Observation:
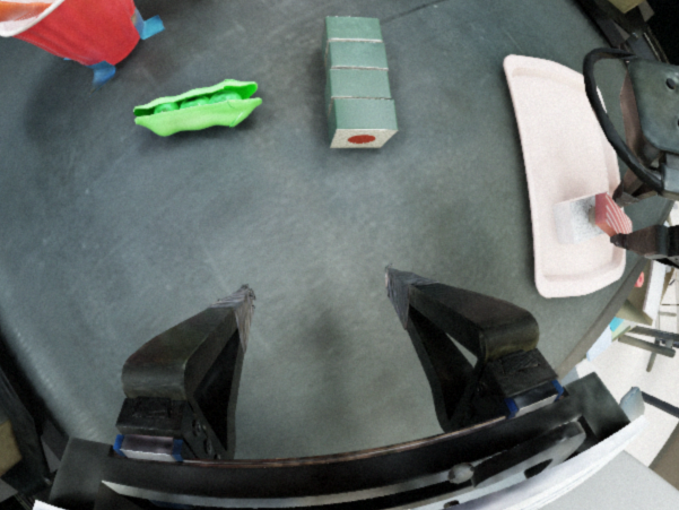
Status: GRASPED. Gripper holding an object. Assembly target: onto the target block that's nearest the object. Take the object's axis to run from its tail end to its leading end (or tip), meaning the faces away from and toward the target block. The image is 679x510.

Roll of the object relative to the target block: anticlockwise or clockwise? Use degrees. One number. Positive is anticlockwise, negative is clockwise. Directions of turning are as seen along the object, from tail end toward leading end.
-27
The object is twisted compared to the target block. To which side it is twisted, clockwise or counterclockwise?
Clockwise
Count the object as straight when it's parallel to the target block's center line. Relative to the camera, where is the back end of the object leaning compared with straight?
Away from the camera
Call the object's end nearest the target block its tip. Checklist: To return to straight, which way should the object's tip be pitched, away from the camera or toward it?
The tip should be pitched 14° away from the camera.
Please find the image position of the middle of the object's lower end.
(609, 223)
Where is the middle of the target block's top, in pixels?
(594, 216)
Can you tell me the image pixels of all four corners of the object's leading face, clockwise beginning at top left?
(594, 194), (622, 222), (621, 247), (593, 224)
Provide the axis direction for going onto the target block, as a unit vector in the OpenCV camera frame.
[-0.05, -0.04, 1.00]
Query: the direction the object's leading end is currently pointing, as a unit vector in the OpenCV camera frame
[-0.28, 0.00, 0.96]
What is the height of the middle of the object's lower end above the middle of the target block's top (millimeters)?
15.1 mm
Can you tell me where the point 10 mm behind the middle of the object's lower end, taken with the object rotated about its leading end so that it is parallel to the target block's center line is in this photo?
(618, 223)
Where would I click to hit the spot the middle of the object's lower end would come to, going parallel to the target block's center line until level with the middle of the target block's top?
(597, 223)
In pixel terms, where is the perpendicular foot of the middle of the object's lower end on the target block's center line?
(607, 215)
